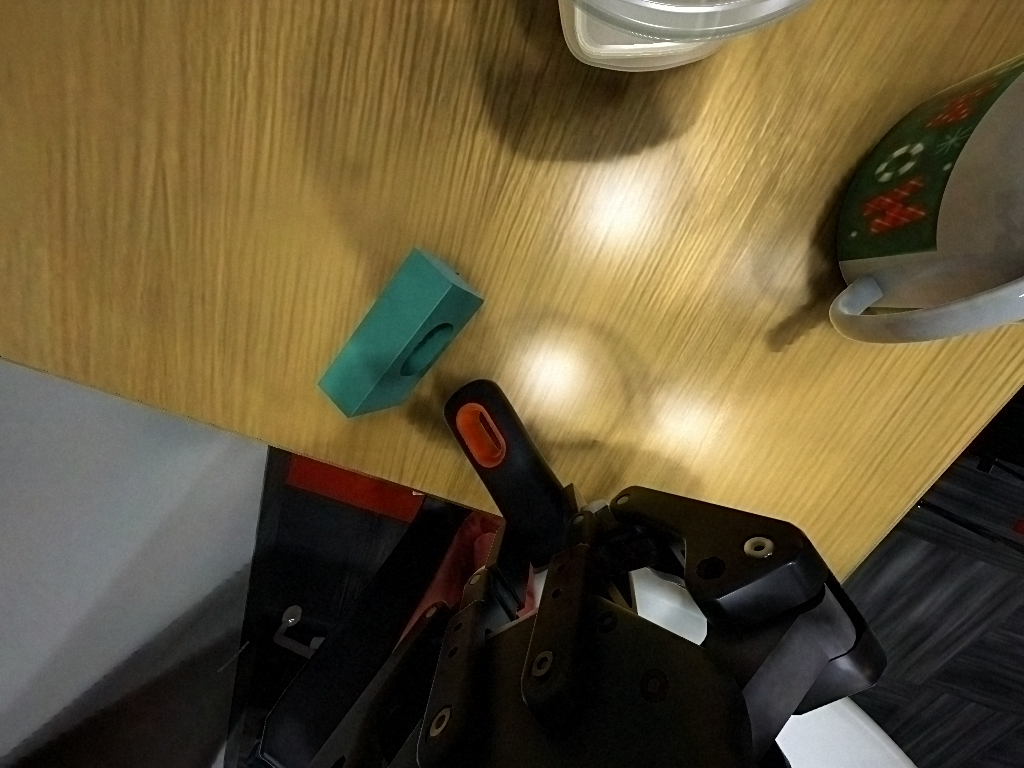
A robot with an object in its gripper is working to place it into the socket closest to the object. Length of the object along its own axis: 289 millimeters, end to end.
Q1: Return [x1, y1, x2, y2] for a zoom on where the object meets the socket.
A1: [320, 270, 620, 570]
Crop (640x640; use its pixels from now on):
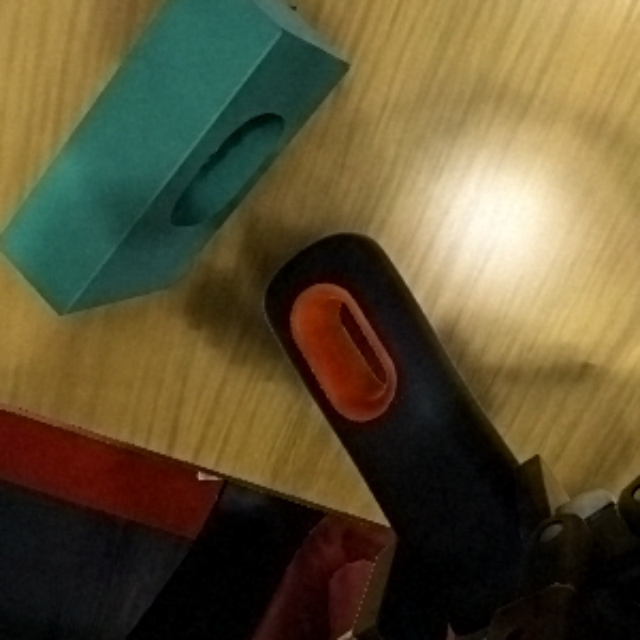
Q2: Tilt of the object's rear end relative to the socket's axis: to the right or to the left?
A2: Left
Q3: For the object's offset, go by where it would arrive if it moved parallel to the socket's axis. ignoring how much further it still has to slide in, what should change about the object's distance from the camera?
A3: make it closer
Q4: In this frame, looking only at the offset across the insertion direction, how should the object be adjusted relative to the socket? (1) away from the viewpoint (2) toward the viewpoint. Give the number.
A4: 2
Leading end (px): (304, 252)
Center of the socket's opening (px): (228, 171)
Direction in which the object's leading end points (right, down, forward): [-0.56, -0.82, 0.14]
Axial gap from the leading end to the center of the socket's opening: 23.7 mm
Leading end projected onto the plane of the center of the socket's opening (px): (245, 193)
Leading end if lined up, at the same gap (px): (293, 237)
